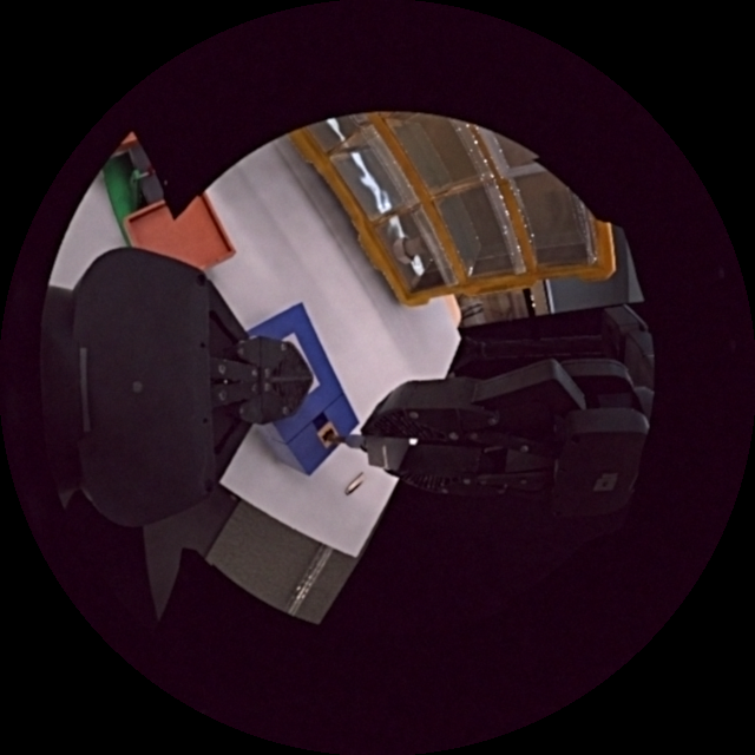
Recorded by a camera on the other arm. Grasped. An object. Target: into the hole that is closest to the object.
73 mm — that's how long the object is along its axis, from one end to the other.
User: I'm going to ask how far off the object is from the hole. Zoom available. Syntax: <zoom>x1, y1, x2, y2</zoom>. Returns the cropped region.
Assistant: <zoom>280, 390, 400, 510</zoom>
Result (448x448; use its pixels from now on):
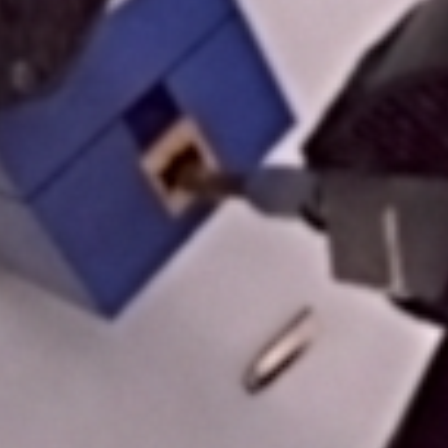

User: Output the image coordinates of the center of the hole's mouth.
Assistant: (181, 166)

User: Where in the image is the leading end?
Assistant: (178, 179)

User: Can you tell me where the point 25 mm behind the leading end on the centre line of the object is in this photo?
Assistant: (256, 188)

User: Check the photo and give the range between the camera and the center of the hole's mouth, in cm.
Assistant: 23.8 cm

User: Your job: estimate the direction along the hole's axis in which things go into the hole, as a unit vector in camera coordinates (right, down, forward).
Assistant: [-0.76, 0.02, 0.65]

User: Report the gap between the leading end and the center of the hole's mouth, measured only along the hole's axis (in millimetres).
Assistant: 2.7

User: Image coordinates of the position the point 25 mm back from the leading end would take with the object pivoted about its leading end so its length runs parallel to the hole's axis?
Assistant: (249, 196)

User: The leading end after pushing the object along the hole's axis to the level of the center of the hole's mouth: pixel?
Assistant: (171, 177)

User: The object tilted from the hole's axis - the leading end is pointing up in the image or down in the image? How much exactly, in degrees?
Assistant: 5° down

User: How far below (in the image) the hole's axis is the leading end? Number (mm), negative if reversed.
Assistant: 3.2

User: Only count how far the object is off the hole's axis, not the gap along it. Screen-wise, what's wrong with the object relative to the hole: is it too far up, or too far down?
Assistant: It's too far down on the screen.

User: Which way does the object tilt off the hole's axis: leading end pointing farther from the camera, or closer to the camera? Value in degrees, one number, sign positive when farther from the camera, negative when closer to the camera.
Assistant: -4

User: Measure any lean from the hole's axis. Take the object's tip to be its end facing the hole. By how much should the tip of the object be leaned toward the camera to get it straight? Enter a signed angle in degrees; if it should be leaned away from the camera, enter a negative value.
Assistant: -4°
